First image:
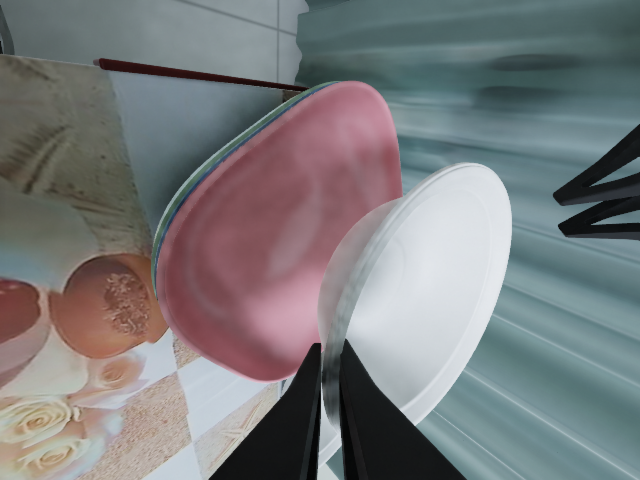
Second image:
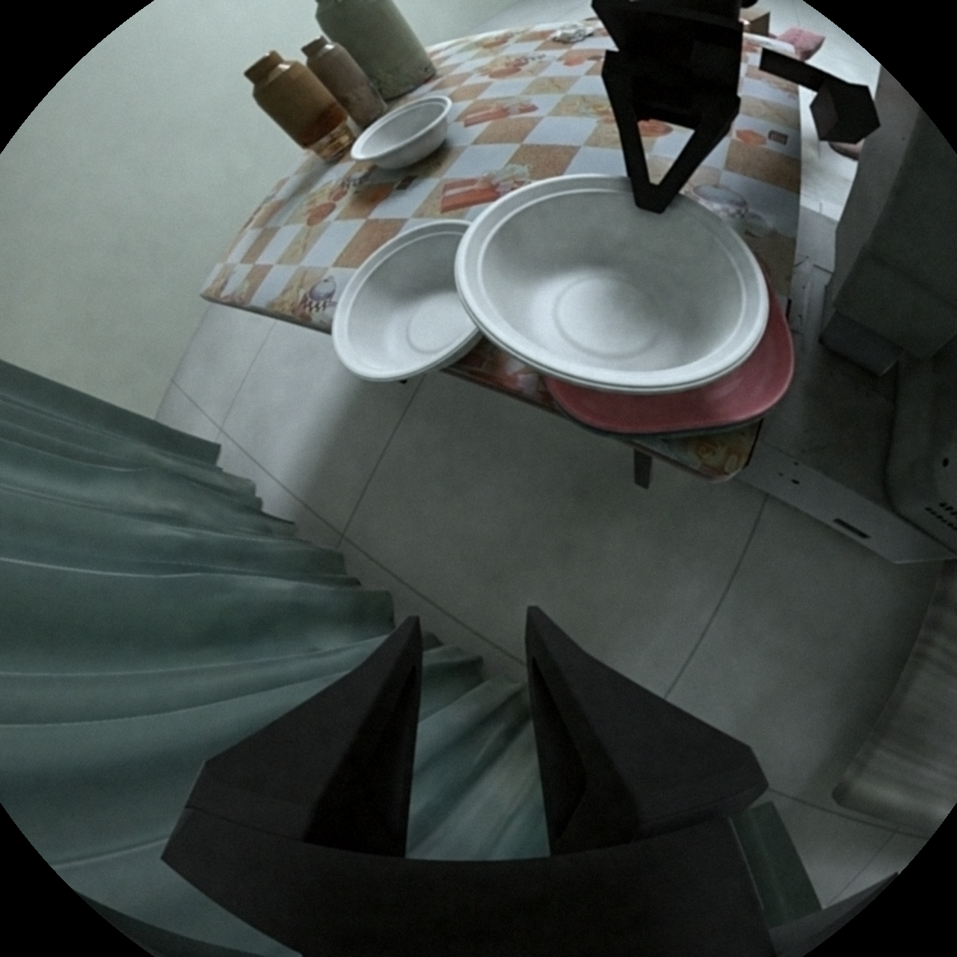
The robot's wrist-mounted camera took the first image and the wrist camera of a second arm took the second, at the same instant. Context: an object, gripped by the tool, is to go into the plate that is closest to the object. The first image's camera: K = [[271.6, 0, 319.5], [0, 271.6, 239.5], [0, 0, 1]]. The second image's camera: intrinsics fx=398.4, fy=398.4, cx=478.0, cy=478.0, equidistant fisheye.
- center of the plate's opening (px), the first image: (327, 253)
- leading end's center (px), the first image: (373, 278)
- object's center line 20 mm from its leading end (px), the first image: (401, 293)
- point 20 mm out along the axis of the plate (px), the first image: (357, 269)
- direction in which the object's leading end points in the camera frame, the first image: [-0.60, -0.28, 0.75]
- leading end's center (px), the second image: (609, 313)
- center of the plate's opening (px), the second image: (660, 305)
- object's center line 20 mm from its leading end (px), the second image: (612, 287)
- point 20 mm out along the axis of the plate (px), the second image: (660, 282)
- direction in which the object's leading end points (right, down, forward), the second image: [0.19, 0.29, 0.94]
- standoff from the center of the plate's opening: 16 mm
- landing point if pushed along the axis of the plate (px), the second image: (612, 330)
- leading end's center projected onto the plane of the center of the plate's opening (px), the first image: (352, 267)
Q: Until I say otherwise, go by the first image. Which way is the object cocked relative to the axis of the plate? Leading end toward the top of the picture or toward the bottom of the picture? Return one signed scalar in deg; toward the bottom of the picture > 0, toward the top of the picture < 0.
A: +1
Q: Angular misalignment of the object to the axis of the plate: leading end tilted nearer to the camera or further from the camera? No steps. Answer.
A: further
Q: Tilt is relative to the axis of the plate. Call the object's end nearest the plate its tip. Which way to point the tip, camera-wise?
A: Toward the camera.
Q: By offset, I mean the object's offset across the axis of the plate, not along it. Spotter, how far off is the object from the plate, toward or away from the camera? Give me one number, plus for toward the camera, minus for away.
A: -32 mm
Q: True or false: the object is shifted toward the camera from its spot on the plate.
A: False
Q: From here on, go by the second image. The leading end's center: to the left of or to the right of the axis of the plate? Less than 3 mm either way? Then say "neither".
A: left
